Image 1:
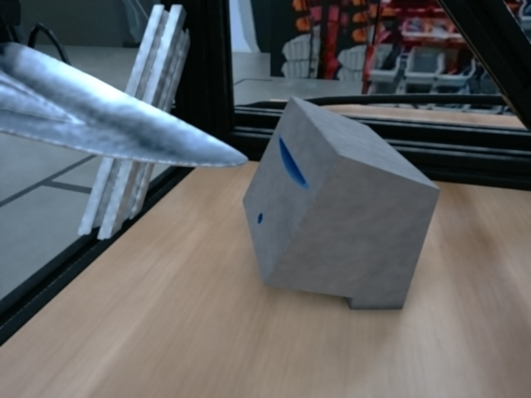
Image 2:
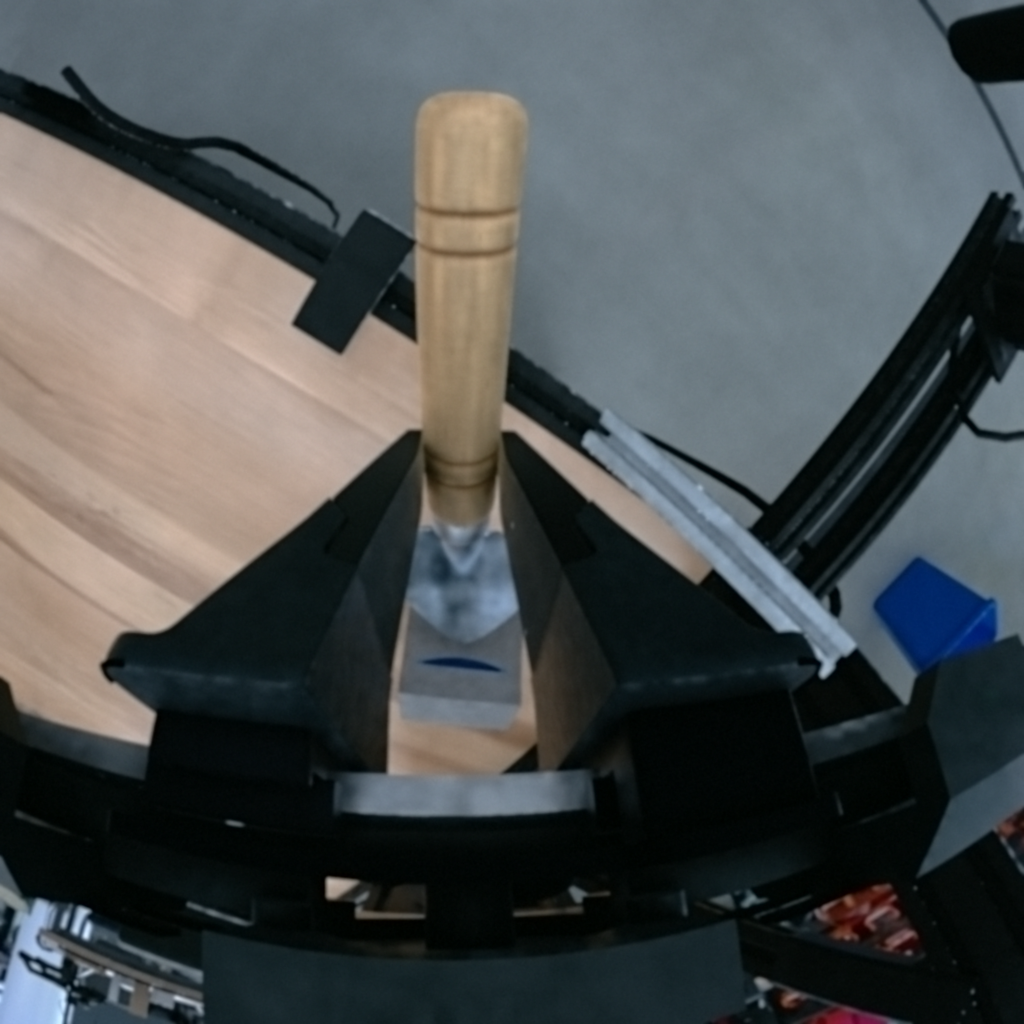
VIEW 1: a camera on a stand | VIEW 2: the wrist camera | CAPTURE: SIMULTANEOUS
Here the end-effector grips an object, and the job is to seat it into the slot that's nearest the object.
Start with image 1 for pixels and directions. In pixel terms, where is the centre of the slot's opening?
(288, 162)
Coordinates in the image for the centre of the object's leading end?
(247, 159)
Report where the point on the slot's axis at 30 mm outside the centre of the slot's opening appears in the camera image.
(204, 136)
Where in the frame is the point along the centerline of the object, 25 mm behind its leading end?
(170, 140)
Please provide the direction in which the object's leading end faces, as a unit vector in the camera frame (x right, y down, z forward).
[0.87, 0.17, 0.46]
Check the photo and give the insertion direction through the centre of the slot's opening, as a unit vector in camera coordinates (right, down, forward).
[0.89, 0.23, 0.39]
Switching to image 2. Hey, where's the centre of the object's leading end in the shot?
(463, 642)
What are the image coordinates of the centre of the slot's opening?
(462, 663)
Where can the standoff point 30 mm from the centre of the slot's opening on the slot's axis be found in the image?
(469, 631)
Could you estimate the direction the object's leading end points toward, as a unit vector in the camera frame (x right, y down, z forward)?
[-0.08, 0.64, 0.76]
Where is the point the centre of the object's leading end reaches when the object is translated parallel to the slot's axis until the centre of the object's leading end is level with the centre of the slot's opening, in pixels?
(460, 656)
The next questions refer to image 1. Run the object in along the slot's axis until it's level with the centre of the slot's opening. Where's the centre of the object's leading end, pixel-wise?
(285, 171)
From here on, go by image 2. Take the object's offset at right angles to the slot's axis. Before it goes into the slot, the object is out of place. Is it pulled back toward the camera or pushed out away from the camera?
Pushed out
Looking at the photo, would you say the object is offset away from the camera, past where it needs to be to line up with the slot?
Yes
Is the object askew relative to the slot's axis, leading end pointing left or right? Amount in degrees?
5° right
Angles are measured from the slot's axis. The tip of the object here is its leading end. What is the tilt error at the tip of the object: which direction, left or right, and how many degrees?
Right, 5°
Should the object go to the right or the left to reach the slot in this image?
The right
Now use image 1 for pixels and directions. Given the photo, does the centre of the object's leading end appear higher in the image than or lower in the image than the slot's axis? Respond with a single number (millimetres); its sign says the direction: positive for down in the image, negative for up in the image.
3.1
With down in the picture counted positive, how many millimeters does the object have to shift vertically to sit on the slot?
-3.1 mm
